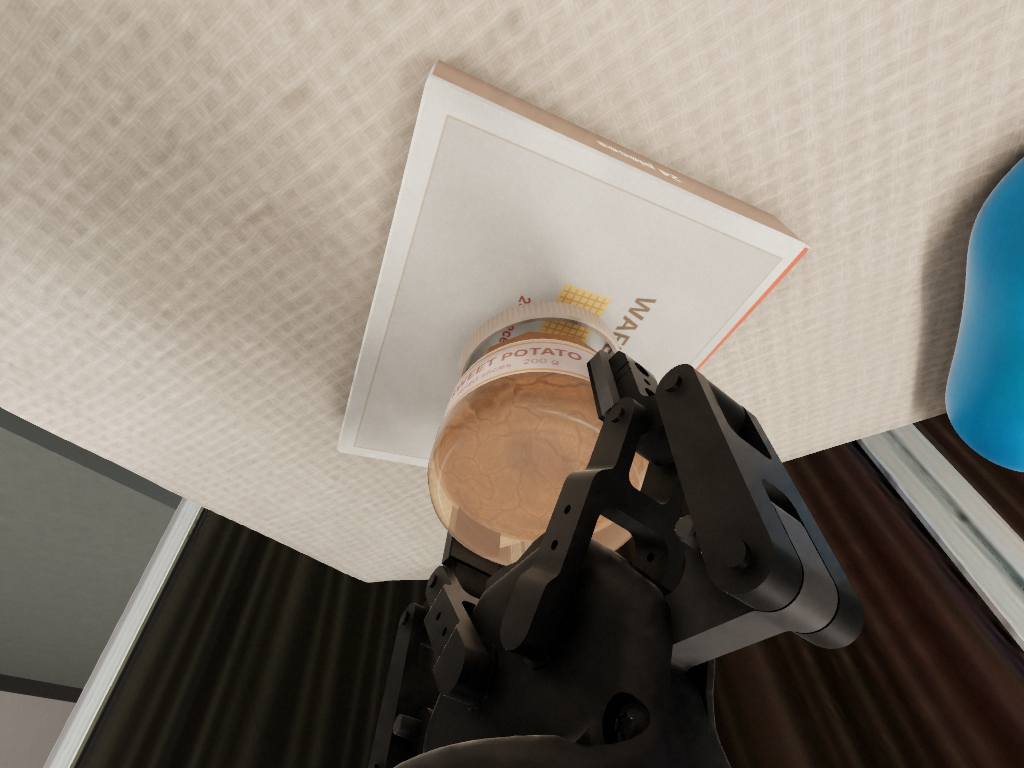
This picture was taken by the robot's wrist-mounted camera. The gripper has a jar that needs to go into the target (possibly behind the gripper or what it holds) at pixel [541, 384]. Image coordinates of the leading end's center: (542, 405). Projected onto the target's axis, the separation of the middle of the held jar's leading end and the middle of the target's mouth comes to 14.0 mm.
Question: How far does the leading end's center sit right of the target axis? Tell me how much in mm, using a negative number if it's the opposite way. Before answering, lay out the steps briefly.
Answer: Leading end at (542, 405), target at (541, 384)
Gap along the axis ≈ 14.0 mm
Pushed straight in, it lands at (539, 384)
Its miss has a component of 2.1 px left
Scale that way ≈ 2.02 px/mm
Offset = 2.1 / 2.02 = 1.0 mm
Final answer: -1.0

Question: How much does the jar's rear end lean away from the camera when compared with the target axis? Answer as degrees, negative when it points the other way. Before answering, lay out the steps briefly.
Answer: Leading end at (542, 405)
50 mm back along its center line: (538, 476)
If it were straight, that would be at (554, 497)
The difference has a component of 18.5 px towards the camera
At about 1.45 px/mm, that's 18.5 / 1.45 = 12.8 mm
Its rear end leans asin(12.8 / 50) = 15° that way, so its leading end points away from the camera
Final answer: -15
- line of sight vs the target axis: 44°
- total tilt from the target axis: 16°
